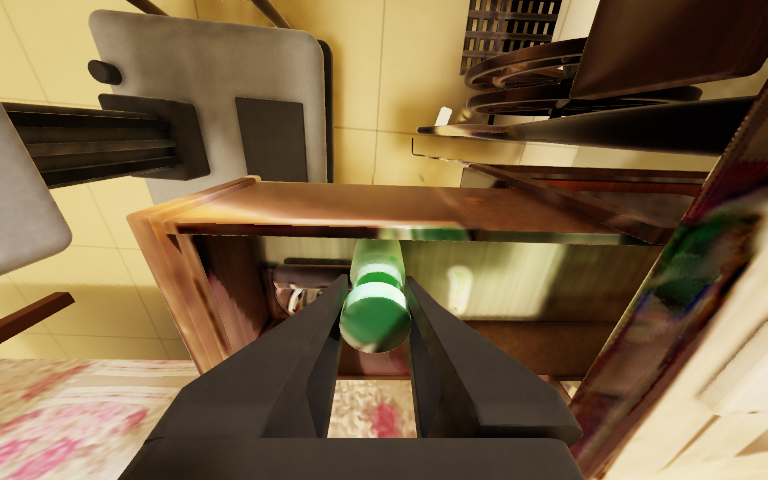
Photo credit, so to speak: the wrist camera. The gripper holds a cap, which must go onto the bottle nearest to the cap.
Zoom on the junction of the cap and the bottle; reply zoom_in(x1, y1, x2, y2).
zoom_in(310, 220, 430, 340)
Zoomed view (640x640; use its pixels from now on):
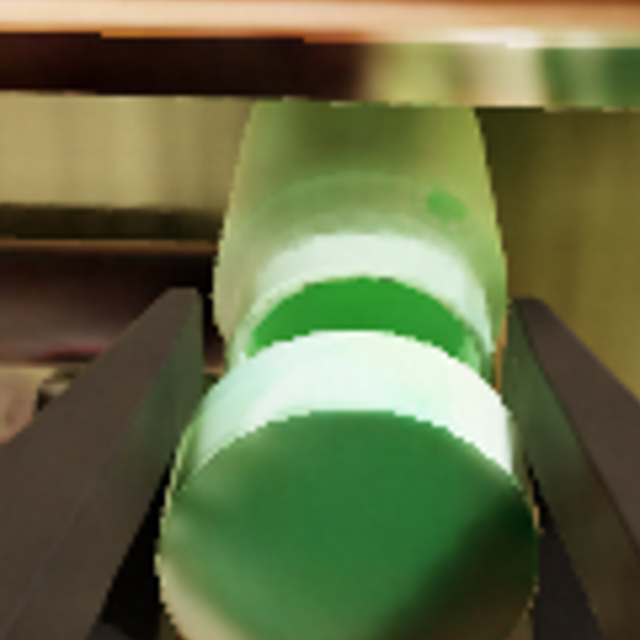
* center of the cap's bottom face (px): (351, 477)
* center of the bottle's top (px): (359, 382)
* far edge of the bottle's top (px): (357, 487)
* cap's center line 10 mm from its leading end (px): (350, 561)
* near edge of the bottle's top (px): (361, 266)
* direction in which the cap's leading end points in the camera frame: [-0.03, -0.36, 0.93]

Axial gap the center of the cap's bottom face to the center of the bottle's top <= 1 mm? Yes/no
no
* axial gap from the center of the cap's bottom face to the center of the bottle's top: 10 mm
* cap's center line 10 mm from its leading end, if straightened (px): (349, 568)
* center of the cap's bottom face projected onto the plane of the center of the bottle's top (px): (352, 399)

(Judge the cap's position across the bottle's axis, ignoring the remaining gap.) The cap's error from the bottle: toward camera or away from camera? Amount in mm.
Away from camera, 2 mm.

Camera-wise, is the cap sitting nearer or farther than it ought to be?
farther

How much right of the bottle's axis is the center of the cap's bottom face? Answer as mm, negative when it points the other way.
-1

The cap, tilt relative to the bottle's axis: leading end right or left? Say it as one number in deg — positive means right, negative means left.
-0.5

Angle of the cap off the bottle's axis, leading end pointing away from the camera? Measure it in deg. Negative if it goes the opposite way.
4.0
